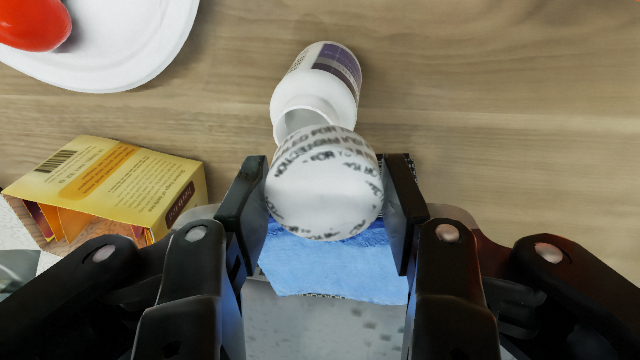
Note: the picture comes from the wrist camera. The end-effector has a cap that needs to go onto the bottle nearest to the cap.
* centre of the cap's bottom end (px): (325, 170)
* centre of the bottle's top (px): (304, 136)
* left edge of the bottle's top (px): (273, 125)
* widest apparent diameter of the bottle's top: 66 px
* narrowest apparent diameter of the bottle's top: 55 px
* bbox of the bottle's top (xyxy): [272, 105, 336, 163]
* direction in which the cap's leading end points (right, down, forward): [0.02, -0.60, 0.80]
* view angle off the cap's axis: 35 degrees
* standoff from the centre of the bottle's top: 35 mm
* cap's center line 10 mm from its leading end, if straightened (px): (321, 187)
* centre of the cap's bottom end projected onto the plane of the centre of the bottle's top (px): (337, 124)
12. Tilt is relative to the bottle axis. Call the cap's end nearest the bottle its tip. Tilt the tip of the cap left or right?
Right
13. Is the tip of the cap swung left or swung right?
It's swung left.
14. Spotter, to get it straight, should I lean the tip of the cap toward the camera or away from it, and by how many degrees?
Toward the camera, 3°
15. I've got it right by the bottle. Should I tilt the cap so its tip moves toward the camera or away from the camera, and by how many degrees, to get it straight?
Tip toward the camera, 3°
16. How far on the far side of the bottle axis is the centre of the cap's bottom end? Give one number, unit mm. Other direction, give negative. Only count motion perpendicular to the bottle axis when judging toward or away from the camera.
-11
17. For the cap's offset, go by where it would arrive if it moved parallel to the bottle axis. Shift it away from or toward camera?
Away
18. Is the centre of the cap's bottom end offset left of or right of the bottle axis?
right
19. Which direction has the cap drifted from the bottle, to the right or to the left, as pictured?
It has drifted to the right.
